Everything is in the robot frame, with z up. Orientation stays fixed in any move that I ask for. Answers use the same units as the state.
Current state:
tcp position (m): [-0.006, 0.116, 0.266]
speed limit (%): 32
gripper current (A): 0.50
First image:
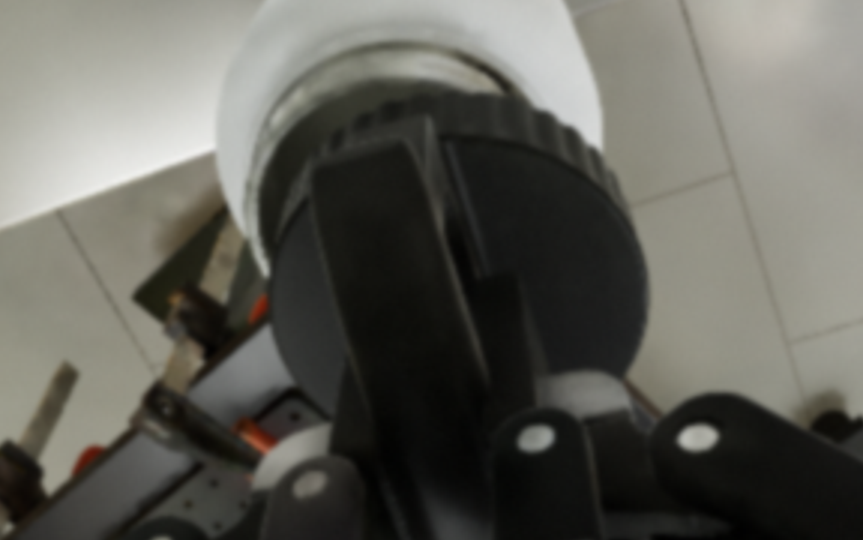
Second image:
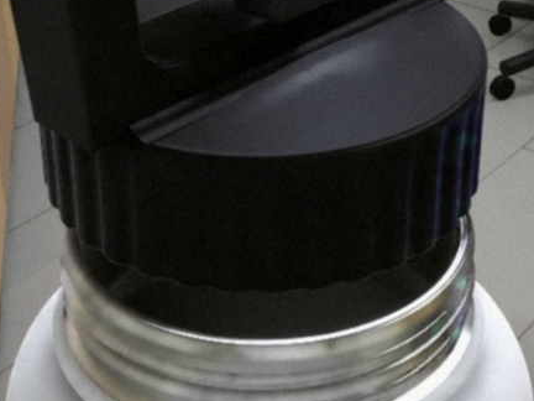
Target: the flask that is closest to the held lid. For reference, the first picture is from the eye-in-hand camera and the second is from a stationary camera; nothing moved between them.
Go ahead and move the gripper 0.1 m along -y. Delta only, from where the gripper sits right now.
[0.000, -0.100, 0.000]
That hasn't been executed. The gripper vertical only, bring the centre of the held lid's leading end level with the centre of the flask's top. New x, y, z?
[-0.006, 0.116, 0.264]
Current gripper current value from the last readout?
0.50 A
